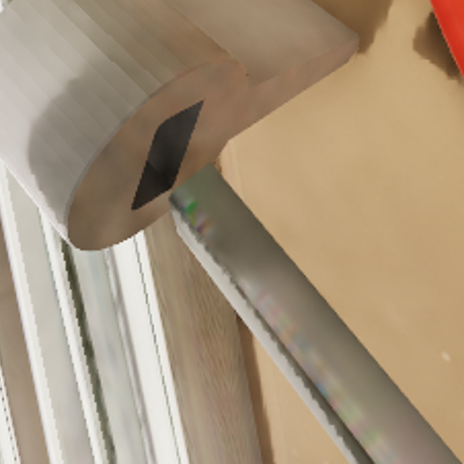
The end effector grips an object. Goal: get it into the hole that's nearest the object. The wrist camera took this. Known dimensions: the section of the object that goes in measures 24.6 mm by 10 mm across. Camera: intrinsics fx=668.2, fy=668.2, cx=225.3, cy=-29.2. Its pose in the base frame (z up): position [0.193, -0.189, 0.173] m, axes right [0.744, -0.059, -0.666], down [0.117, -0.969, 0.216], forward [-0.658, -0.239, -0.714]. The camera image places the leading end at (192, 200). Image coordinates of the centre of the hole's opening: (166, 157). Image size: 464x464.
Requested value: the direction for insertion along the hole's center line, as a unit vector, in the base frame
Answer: [-0.90, 0.44, 0.00]
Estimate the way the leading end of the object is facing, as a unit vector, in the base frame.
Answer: [-0.87, 0.49, -0.07]
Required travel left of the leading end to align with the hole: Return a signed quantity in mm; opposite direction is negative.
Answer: -2.0
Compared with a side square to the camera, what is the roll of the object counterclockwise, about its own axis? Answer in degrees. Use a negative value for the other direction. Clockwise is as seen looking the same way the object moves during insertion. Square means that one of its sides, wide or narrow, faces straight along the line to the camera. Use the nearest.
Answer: -9
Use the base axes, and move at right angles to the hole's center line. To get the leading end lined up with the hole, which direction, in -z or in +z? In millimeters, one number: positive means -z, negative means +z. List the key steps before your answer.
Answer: Move right ≈ 2.0 mm, along [0.27, 0.55, -0.79]
Move away from the camera ≈ -1.0 mm, along [-0.35, -0.71, -0.61]
z: 2.0 × -0.79 + -1.0 × -0.61 = -1.0 mm
Final answer: 1.0
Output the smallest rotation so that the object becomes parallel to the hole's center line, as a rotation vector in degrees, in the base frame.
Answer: [2, 4, 4]
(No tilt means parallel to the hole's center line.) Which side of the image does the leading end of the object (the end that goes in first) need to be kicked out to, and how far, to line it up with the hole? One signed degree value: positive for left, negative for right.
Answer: 5°
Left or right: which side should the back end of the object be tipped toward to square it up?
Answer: Right
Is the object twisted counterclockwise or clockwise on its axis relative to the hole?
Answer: Counterclockwise
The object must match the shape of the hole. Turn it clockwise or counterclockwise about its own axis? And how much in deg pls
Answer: 27° clockwise
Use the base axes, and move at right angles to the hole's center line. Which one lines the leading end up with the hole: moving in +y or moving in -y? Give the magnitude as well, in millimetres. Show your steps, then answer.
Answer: Move right ≈ 2.0 mm, along [0.27, 0.55, -0.79]
Move away from the camera ≈ -1.0 mm, along [-0.35, -0.71, -0.61]
y: 2.0 × 0.55 + -1.0 × -0.71 = 1.8 mm
Final answer: 1.8 mm +y
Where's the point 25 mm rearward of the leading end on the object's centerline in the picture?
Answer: (276, 305)
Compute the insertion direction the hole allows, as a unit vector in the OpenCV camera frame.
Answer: [-0.69, -0.53, 0.49]
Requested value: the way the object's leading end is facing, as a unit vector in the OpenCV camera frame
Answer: [-0.63, -0.59, 0.50]
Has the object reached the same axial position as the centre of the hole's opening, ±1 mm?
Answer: No
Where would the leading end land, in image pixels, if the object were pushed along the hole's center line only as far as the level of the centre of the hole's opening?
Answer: (160, 166)
